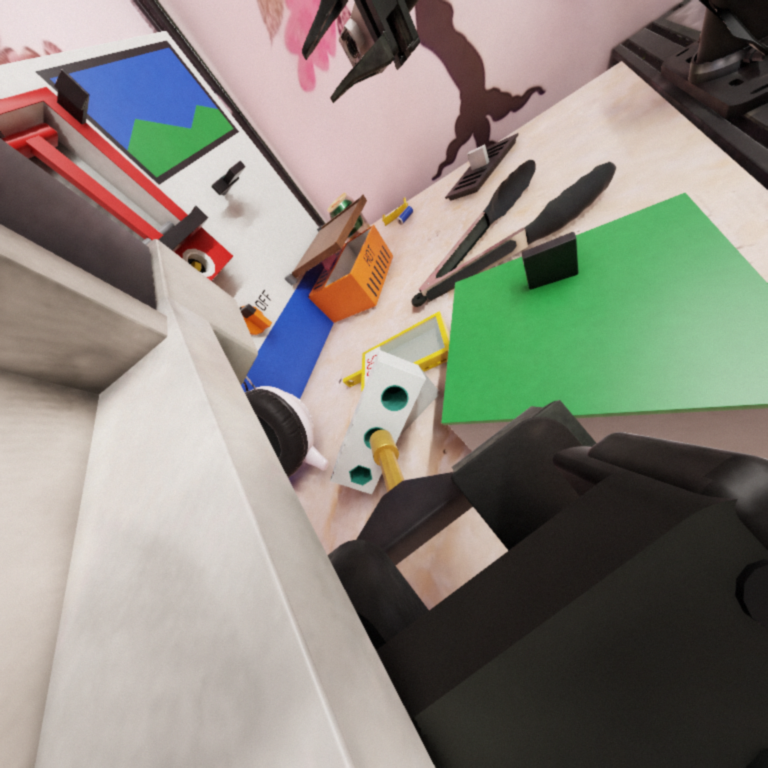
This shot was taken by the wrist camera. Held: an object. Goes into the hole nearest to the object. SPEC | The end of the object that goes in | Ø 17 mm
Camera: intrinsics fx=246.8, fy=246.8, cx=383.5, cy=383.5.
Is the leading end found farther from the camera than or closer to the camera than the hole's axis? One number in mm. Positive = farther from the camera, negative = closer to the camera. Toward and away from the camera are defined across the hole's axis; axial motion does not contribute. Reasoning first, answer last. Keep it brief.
Leading end at (380, 438), hole at (376, 438)
Gap along the axis ≈ 13.6 mm
Pushed straight in, it lands at (380, 429)
Its miss has a component of 9.1 px closer to the camera
Scale that way ≈ 1.12 px/mm
Offset = 9.1 / 1.12 = 8.1 mm
Answer: -8.1
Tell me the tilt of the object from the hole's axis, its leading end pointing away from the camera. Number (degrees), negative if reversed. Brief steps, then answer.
Leading end at (380, 438)
50 mm back along its center line: (395, 485)
If it were straight, that would be at (380, 486)
The difference has a component of 0.6 px closer to the camera
At about 1.52 px/mm, that's 0.6 / 1.52 = 0.4 mm
Its back end leans asin(0.4 / 50) = 0° that way
Answer: 0
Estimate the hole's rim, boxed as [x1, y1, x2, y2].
[364, 428, 388, 449]
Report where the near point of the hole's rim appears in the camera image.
(377, 428)
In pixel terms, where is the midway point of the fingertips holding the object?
(407, 521)
